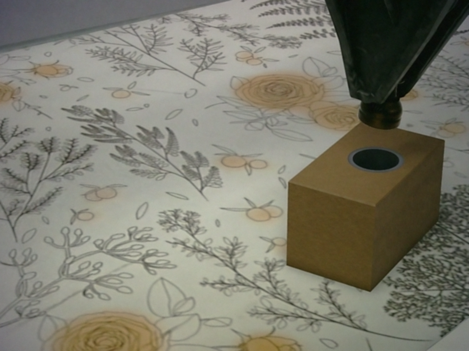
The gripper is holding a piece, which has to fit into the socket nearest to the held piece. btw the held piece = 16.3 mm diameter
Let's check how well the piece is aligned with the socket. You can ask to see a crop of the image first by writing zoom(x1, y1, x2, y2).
zoom(320, 80, 420, 180)
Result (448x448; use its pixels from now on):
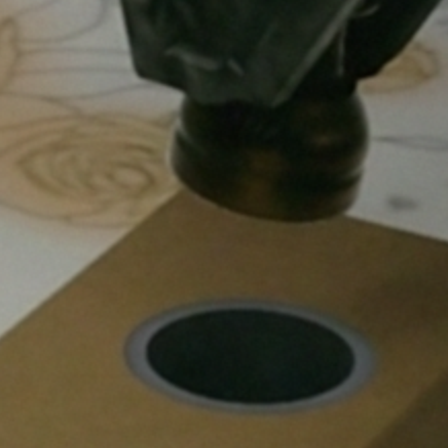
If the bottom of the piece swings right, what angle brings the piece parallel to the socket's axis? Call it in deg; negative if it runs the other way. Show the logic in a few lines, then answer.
Bottom at [262, 177]
10 mm back along its center line: [288, 71]
If it were straight, that would be at [268, 68]
The difference has a component of 19.7 px right
At about 12.27 px/mm, that's 19.7 / 12.27 = 1.6 mm
Its top leans asin(1.6 / 10) = 9° that way, so its bottom points left
Answer: 9
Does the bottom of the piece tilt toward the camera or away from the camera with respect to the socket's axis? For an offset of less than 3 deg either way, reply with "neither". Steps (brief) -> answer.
If it were straight, the piece would be seen about 64° from end-on
It's seen about 64° from end-on
Its top leans 64 - 64 = 0°
Answer: neither
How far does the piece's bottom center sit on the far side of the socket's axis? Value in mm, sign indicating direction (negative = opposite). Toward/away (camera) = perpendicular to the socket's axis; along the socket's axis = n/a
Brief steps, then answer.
Bottom at [262, 177], socket at [250, 355]
Gap along the axis ≈ 16.6 mm
Pushed straight in, it lands at [252, 355]
Its miss has a component of 0.4 px away from the camera
Scale that way ≈ 5.42 px/mm
Offset = 0.4 / 5.42 = 0.1 mm
Answer: 0.1
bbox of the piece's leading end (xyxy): [165, 130, 358, 226]
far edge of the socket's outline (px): [252, 308]
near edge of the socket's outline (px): [247, 404]
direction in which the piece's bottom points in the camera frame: [-0.16, 0.85, 0.50]
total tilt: 9 deg
